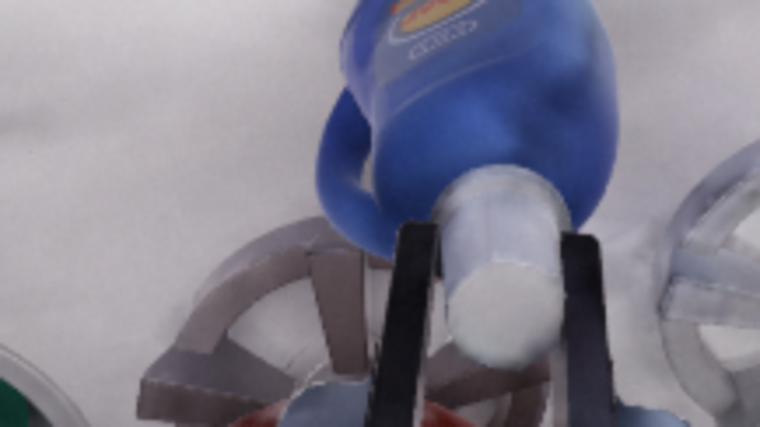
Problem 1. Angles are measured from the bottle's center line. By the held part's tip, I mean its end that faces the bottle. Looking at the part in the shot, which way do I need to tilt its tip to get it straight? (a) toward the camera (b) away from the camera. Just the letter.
a
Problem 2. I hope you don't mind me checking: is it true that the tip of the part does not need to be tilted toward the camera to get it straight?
No
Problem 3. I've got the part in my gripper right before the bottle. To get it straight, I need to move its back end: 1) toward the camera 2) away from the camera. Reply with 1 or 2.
2
